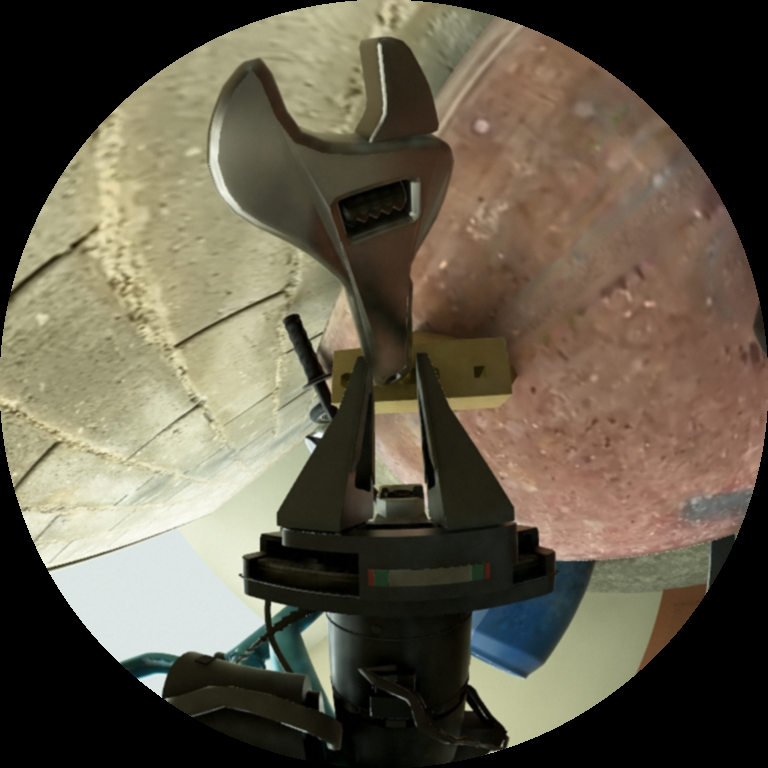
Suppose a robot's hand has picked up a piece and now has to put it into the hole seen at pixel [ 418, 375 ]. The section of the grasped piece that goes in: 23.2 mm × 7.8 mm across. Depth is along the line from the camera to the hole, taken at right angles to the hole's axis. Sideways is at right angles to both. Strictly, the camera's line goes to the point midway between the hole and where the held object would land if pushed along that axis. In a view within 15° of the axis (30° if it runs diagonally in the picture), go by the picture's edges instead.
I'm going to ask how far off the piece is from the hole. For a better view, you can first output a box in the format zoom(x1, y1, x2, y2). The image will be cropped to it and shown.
zoom(300, 270, 490, 460)
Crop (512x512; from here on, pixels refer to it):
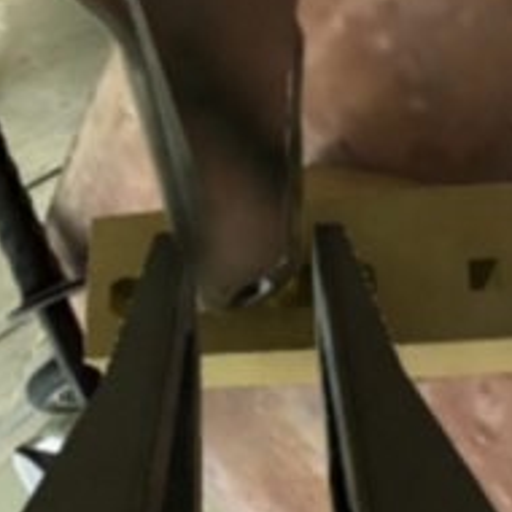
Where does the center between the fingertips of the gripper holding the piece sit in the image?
[251, 244]
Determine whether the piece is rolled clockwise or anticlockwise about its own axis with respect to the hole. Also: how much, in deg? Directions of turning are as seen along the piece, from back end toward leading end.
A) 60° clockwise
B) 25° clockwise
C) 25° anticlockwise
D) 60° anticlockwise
C
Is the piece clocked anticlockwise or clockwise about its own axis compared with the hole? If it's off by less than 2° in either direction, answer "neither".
anticlockwise
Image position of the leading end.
[251, 294]
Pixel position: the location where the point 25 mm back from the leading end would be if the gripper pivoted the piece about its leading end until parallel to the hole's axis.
[227, 259]
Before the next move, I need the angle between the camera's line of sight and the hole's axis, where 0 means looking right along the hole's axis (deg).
17
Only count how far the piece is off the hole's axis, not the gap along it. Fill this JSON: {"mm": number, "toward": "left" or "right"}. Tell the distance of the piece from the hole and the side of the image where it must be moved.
{"mm": 15, "toward": "right"}
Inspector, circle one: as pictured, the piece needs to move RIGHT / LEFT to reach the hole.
Right
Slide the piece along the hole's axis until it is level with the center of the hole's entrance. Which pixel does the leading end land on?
[252, 295]
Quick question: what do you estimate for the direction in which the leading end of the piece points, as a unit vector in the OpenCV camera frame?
[0.08, 0.28, 0.96]
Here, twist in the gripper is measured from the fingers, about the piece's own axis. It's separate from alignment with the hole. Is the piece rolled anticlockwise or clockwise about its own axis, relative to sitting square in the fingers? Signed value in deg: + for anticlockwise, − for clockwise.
23
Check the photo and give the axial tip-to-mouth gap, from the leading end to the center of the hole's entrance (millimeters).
1
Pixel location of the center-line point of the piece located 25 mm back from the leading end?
[245, 255]
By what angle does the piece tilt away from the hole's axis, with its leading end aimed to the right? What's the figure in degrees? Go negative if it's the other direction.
-8
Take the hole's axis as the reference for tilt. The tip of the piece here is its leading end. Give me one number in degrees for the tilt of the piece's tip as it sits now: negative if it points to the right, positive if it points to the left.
+8°
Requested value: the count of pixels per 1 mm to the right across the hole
4.4
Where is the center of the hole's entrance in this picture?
[319, 284]
